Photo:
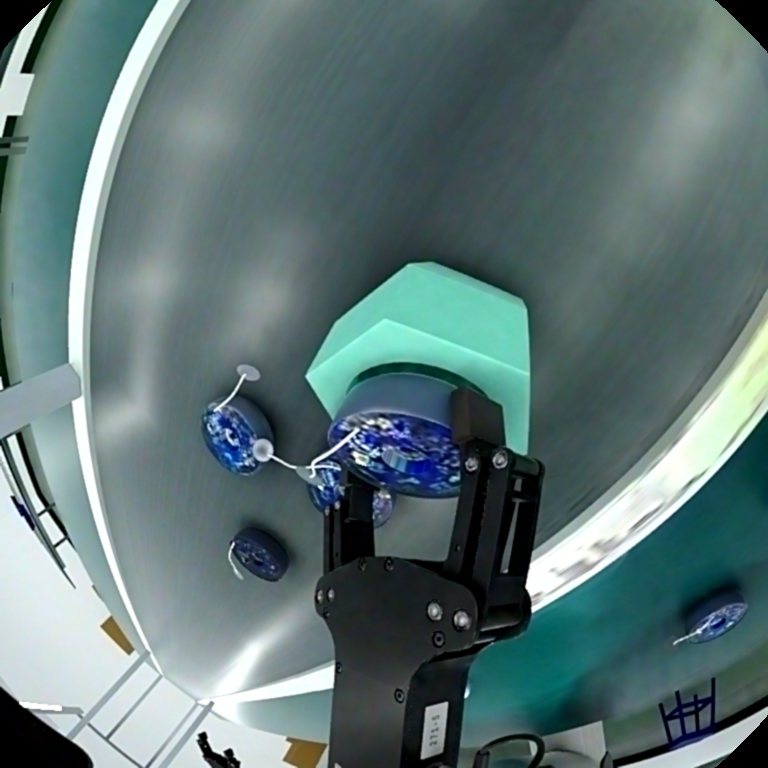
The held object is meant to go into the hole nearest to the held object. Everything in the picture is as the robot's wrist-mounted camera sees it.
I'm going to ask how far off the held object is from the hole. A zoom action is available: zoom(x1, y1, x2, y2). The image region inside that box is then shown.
zoom(290, 290, 560, 560)
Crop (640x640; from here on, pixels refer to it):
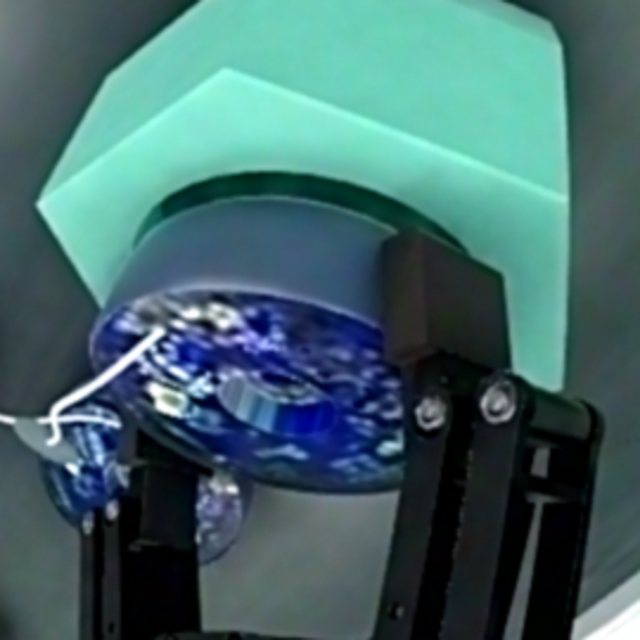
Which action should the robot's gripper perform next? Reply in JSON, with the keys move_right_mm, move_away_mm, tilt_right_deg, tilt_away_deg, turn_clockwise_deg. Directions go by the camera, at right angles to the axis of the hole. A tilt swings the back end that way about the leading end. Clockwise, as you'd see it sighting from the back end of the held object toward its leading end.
{"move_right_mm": 0.7, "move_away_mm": 0.0, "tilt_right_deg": 0, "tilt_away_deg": 1, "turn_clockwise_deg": 0}
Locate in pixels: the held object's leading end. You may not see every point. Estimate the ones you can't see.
[302, 312]
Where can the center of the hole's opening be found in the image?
[308, 304]
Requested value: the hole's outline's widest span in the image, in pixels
370
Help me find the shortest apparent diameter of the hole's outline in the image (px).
217
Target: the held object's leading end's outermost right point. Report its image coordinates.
[466, 354]
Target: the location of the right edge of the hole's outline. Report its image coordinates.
[486, 349]
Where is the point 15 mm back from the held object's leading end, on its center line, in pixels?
[283, 383]
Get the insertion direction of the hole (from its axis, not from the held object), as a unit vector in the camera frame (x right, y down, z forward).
[0.26, -0.74, 0.62]
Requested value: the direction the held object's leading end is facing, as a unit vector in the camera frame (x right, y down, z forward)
[0.27, -0.73, 0.63]
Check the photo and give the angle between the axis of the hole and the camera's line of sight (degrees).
55
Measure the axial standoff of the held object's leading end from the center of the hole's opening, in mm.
2.0
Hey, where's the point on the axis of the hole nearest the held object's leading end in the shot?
[306, 313]
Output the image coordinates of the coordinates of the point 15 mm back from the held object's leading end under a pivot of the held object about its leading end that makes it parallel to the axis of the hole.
[283, 384]
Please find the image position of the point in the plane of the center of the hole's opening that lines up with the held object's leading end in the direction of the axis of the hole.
[304, 303]
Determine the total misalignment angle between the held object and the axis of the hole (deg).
1
